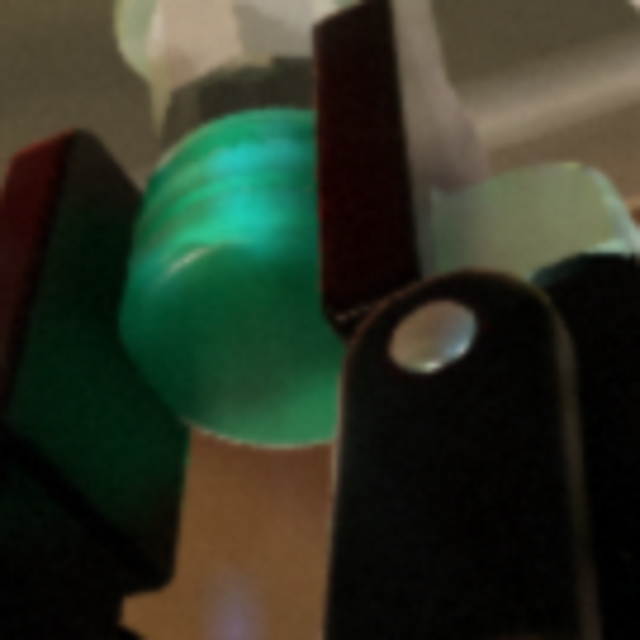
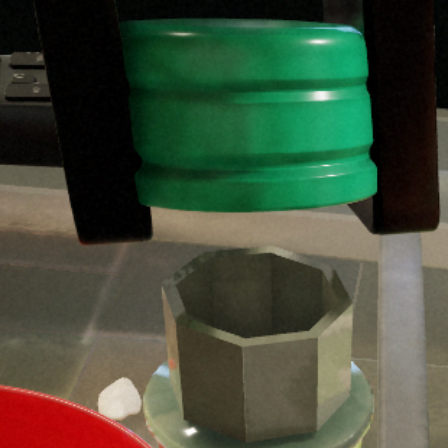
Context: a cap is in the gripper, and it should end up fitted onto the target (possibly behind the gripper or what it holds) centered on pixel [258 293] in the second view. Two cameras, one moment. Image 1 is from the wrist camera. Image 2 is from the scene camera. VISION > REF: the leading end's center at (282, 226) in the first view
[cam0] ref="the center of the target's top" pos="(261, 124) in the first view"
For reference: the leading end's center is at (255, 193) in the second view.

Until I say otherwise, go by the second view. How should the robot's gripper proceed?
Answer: Tilt the cap's back end 4 deg right and 20 deg toward the camera, pivoting on its leading end. Then push it straight on.
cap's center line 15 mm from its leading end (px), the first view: (279, 335)
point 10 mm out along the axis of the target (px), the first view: (278, 205)
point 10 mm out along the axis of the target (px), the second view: (256, 214)
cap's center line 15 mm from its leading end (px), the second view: (241, 41)
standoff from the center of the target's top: 12.4 mm
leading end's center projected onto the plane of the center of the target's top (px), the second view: (258, 292)
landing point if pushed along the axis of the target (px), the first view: (260, 123)
